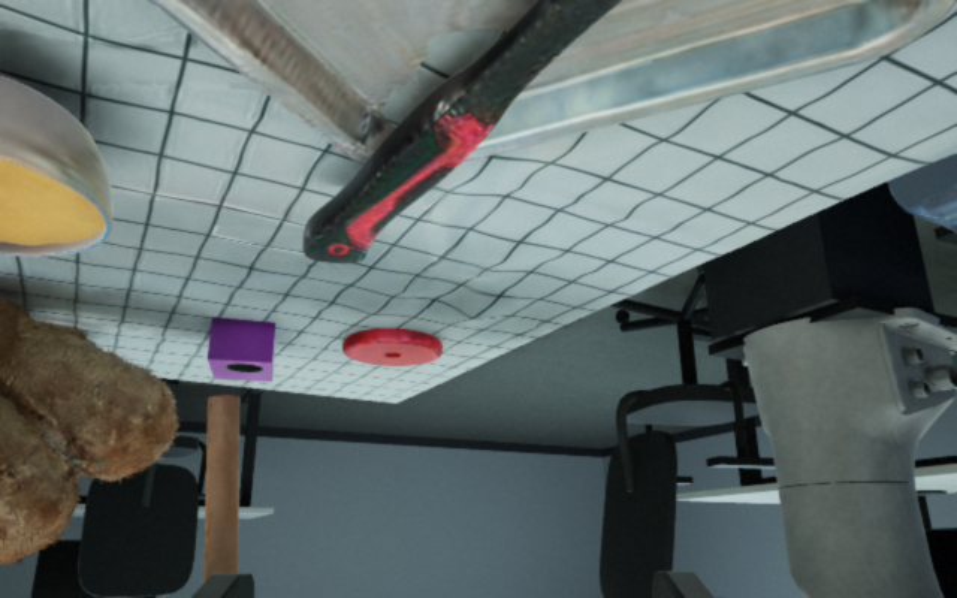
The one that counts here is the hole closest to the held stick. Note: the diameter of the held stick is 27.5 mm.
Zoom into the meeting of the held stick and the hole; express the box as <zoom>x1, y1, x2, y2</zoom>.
<zoom>130, 340, 310, 520</zoom>
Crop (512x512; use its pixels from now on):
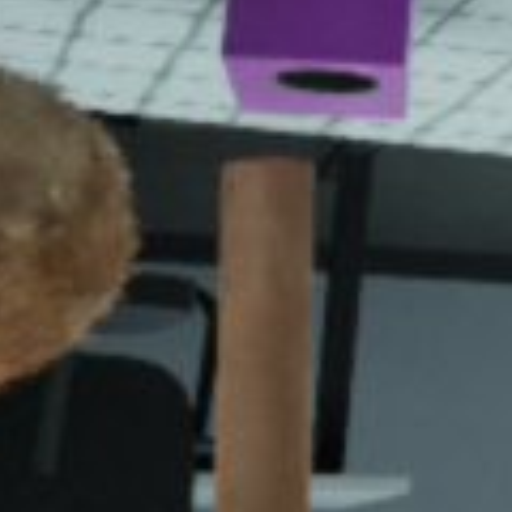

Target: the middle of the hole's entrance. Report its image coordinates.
(327, 81)

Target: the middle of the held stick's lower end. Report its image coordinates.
(267, 163)

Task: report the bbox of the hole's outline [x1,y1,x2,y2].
[275, 69, 378, 92]

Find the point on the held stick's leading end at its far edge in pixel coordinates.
(267, 169)

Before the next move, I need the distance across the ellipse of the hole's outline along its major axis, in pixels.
102 px

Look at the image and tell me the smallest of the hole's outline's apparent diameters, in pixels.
22 px

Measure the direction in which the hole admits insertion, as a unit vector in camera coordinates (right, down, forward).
[0.00, -0.94, 0.33]

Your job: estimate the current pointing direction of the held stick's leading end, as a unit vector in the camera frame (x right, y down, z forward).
[-0.07, -0.97, 0.25]

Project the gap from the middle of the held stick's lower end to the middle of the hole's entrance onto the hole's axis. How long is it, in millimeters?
25.3 mm

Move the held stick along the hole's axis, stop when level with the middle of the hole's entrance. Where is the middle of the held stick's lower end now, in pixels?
(276, 86)

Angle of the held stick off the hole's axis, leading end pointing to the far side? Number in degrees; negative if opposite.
-3

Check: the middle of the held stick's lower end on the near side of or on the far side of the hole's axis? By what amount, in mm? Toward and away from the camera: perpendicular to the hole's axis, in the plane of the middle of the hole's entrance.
Can't tell exactly from this view: probably between 1.0 mm to the far side and 26.0 mm to the far side. A closer look or another angle would help.

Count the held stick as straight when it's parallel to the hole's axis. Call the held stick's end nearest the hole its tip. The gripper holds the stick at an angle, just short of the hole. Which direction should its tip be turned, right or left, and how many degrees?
Right, 5 degrees

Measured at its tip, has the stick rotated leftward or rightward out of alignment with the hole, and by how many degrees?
Leftward, 5°
